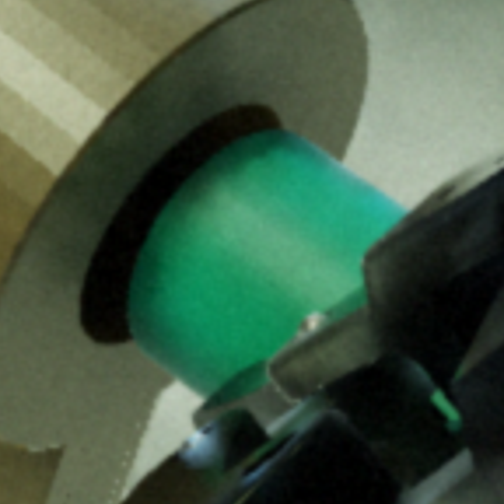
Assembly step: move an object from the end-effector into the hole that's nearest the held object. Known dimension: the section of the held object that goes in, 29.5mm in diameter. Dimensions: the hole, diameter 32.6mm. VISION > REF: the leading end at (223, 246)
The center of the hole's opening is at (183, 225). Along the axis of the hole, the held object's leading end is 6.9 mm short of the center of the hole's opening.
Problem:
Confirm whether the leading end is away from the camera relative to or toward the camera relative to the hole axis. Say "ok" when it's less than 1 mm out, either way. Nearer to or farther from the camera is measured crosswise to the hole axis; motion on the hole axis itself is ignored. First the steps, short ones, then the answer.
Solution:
Leading end at (223, 246), hole at (183, 225)
Gap along the axis ≈ 6.9 mm
Pushed straight in, it lands at (177, 210)
Its miss has a component of 13.8 px toward the camera
Scale that way ≈ 3.67 px/mm
Offset = 13.8 / 3.67 = 3.8 mm
Answer: Toward
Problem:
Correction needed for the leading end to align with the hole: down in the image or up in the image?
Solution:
Down
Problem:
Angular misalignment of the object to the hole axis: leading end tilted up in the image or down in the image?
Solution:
Down
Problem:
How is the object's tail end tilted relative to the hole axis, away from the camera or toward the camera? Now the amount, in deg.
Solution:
9° toward
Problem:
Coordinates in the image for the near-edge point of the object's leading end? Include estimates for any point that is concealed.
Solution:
(165, 201)
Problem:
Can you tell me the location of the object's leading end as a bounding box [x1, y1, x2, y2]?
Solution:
[124, 127, 317, 361]
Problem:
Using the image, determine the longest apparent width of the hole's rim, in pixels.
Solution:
293
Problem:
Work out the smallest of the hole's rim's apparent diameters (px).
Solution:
118
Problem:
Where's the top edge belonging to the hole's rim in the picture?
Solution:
(274, 110)
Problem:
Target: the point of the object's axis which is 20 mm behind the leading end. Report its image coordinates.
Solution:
(355, 340)
